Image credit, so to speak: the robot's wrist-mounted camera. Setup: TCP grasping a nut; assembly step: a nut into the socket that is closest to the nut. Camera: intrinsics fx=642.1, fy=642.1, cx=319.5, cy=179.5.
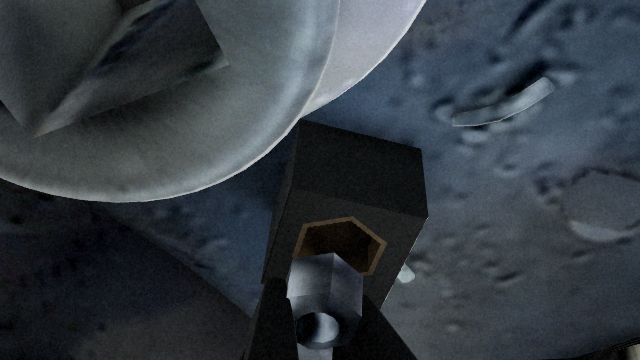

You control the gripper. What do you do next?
Swing the nut's tail end 5 degrees to the far side, pivoting on its leading end. Move the nut 3 mm right. Then push it straight in.

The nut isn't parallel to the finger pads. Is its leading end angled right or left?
right
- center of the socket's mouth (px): (338, 250)
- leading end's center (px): (322, 281)
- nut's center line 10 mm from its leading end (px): (318, 318)
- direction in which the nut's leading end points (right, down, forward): [0.08, -0.57, 0.82]
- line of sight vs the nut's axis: 44 degrees
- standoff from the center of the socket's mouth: 9 mm
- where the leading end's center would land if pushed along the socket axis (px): (324, 250)
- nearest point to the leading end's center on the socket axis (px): (337, 281)
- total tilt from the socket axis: 5 degrees
